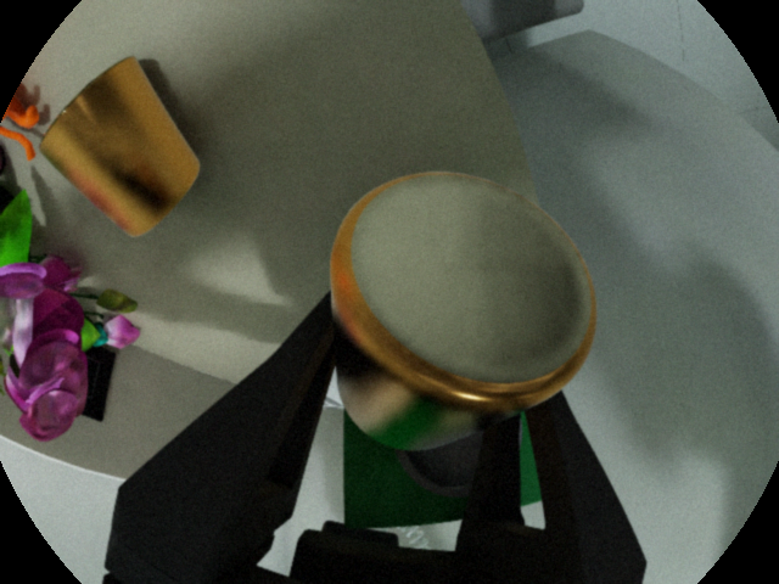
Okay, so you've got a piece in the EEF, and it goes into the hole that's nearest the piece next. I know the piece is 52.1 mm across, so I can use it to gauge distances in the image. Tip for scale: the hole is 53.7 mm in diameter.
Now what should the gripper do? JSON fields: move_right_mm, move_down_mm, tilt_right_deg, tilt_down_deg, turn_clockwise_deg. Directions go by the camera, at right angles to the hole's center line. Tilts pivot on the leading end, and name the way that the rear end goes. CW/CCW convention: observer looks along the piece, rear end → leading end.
{"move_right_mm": 27.0, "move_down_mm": 16.2, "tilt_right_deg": 1, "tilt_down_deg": -1, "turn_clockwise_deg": 0}

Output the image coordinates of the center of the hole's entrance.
[462, 429]

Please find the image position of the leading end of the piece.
[414, 374]

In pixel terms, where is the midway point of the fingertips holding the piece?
[434, 311]

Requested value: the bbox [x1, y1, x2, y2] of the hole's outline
[401, 372, 515, 488]

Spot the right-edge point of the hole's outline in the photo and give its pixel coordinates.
[515, 424]

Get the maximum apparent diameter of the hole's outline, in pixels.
116

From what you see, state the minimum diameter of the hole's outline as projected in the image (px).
113

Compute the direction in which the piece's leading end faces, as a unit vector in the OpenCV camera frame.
[-0.10, 0.54, 0.84]

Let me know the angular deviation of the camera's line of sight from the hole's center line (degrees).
21.1

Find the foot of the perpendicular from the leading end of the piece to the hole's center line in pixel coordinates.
[492, 417]

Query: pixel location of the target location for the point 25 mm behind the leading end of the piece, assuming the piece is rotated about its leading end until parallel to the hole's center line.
[432, 345]
